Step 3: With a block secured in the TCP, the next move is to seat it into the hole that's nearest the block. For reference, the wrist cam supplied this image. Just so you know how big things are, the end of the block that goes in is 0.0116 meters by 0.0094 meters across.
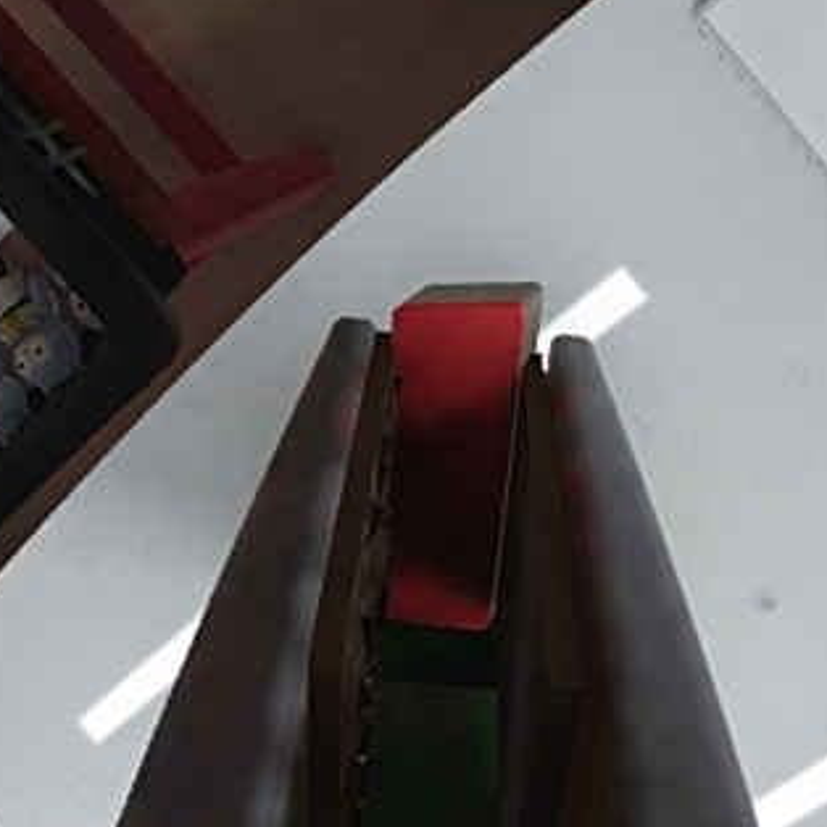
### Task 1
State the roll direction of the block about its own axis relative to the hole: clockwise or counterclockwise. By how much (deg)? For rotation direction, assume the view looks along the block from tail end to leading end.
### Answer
Clockwise, 12°
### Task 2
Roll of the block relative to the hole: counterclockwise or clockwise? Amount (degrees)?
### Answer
Clockwise, 12°
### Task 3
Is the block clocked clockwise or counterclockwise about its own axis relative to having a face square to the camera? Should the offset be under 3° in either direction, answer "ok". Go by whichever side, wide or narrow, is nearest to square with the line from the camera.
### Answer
Clockwise
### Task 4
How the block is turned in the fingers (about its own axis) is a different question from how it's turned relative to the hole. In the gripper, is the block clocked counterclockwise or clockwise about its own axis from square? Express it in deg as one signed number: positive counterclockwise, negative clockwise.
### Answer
-15
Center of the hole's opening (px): (443, 648)
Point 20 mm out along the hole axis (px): (455, 477)
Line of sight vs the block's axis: 58°
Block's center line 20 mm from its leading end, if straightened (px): (457, 427)
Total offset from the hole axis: 0.2 mm
